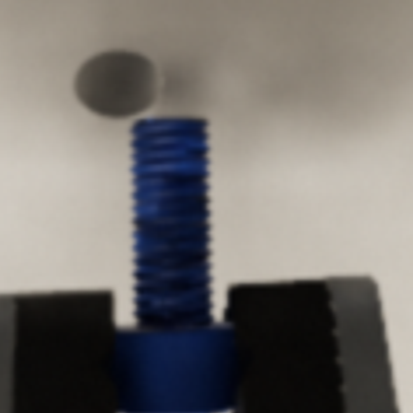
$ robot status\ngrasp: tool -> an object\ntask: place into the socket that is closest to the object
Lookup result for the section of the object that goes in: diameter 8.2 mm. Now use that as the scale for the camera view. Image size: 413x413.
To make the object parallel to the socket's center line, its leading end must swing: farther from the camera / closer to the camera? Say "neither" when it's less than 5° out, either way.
Farther
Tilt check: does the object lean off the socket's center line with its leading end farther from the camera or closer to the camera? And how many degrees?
Closer, 42.3°
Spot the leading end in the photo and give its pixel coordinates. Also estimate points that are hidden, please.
x=169, y=120
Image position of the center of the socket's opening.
x=118, y=85
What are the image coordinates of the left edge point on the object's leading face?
x=128, y=121
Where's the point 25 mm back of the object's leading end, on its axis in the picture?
x=174, y=373
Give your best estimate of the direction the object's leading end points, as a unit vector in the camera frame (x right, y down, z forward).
[-0.03, -0.99, 0.14]
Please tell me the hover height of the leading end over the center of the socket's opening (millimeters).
6 mm
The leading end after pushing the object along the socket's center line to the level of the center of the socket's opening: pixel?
x=168, y=85
